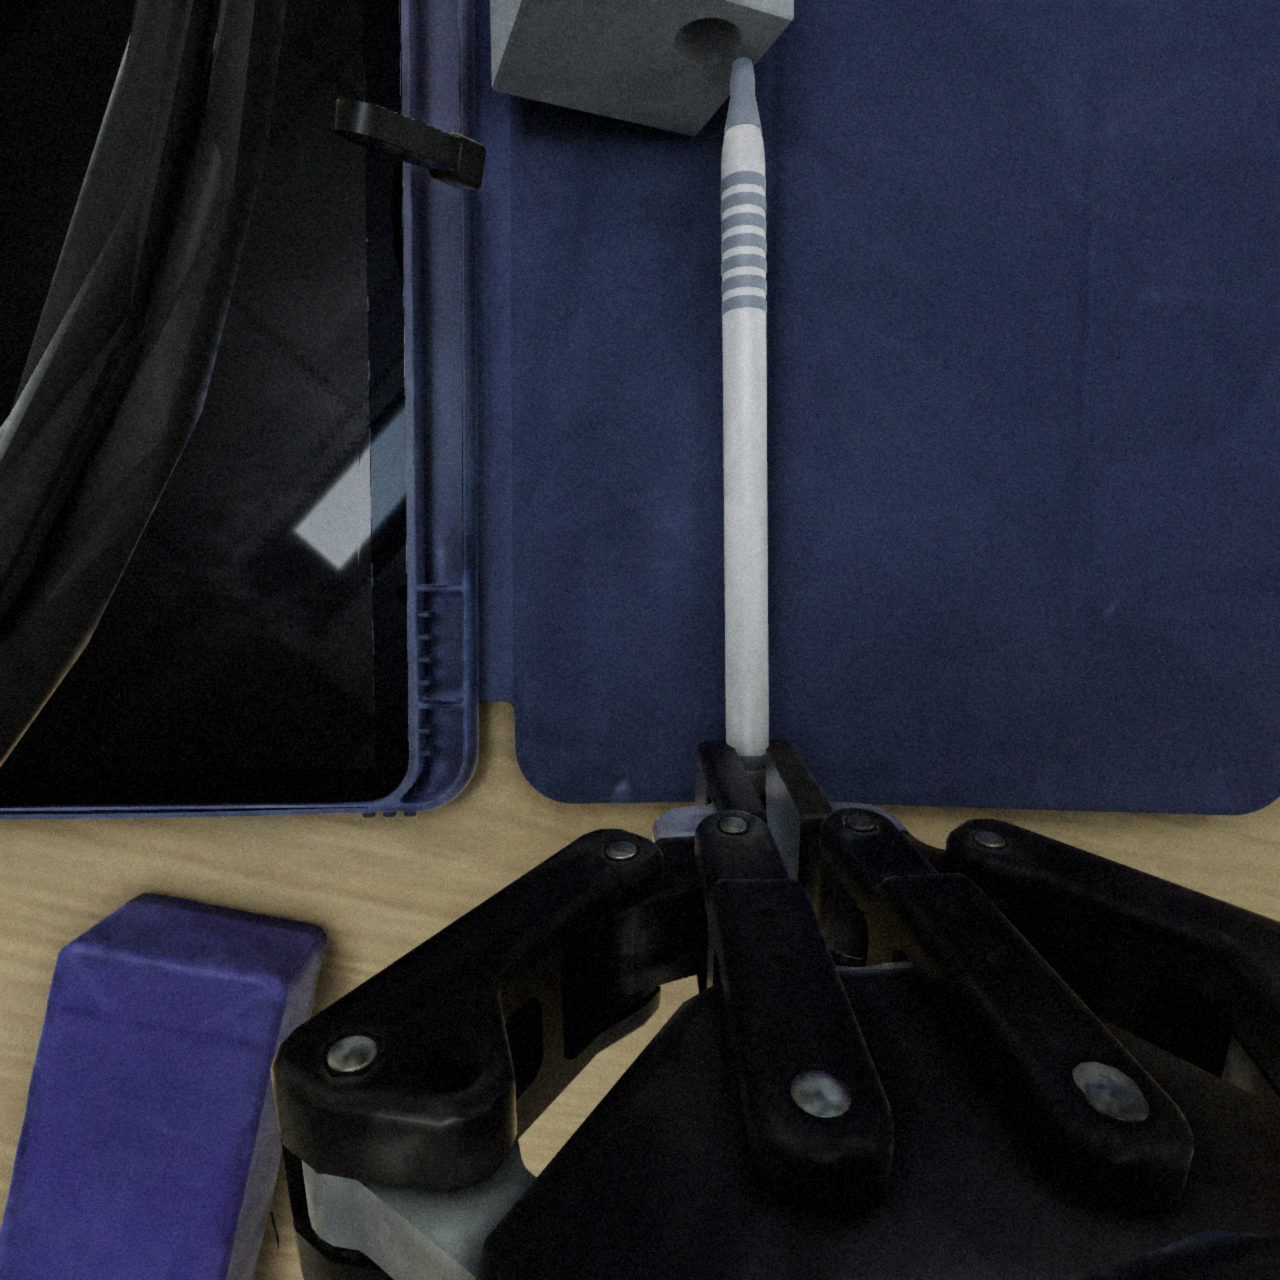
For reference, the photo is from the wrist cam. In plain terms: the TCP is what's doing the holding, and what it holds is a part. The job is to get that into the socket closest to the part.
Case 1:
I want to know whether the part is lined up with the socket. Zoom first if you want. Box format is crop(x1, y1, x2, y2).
crop(600, 0, 820, 220)
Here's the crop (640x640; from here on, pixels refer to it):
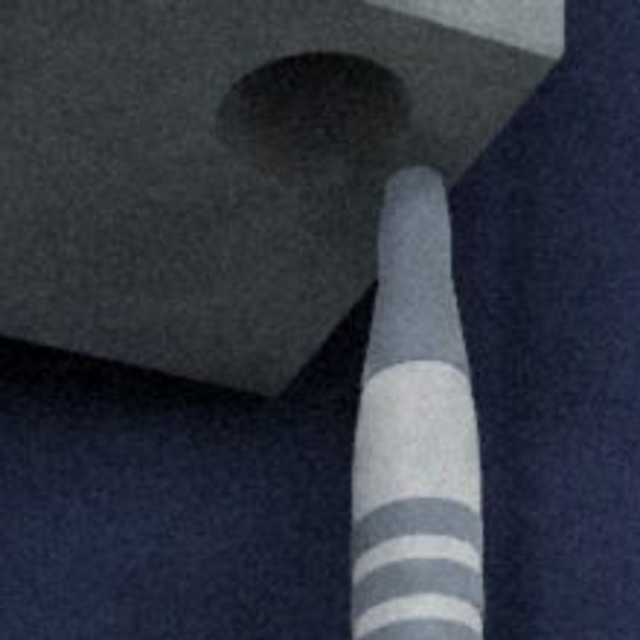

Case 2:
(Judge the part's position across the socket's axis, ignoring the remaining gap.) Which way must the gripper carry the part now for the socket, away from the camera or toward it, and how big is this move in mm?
Toward the camera, 3 mm.

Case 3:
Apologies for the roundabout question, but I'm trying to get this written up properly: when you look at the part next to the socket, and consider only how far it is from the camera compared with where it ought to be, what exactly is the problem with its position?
It's too far from the camera

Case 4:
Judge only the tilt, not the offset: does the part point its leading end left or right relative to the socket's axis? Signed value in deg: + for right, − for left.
-1

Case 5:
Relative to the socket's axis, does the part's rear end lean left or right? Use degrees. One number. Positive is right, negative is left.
1

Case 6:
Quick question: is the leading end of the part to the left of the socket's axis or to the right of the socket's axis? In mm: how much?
Right, 7 mm
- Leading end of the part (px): [413, 176]
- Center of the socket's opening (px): [313, 124]
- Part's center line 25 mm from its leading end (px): [417, 545]
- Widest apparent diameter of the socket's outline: 203 px
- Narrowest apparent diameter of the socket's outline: 137 px
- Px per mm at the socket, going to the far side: 10.0
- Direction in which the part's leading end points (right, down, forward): [-0.02, -1.00, -0.04]
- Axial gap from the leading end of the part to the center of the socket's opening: 2 mm
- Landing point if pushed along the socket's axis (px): [414, 145]
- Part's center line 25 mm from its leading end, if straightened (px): [413, 552]
